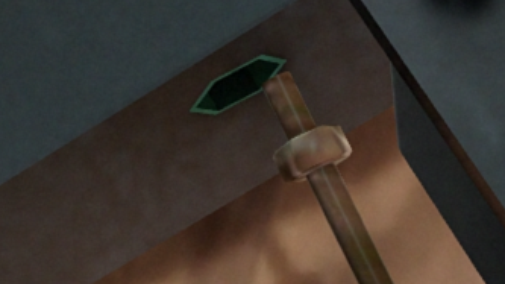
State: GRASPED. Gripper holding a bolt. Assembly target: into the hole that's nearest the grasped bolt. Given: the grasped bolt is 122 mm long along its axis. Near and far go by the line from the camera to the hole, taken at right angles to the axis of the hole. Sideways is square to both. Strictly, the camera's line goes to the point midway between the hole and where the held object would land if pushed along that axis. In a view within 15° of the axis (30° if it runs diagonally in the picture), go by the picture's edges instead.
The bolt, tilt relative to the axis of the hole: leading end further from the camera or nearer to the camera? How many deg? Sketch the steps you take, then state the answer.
If it were straight, the bolt would be seen about 71° from end-on
It's seen about 79° from end-on
Its back end leans 79 - 71 = 8° further from the camera, so its leading end points nearer to the camera
=> 8 deg nearer
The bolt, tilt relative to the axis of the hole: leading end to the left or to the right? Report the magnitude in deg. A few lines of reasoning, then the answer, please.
Leading end at (275, 79)
30 mm back along its center line: (365, 262)
If it were straight, that would be at (379, 252)
The difference has a component of 16.7 px to the left
At about 7.2 px/mm, that's 16.7 / 7.2 = 2.3 mm
Its back end leans asin(2.3 / 30) = 4° that way, so its leading end points to the right
=> 4 deg right
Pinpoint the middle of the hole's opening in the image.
(237, 85)
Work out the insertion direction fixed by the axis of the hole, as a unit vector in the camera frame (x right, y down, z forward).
[-0.43, -0.85, 0.31]
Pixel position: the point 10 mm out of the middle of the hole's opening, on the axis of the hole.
(270, 141)
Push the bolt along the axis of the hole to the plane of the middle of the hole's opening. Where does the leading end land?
(269, 69)
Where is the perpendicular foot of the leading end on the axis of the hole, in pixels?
(243, 95)
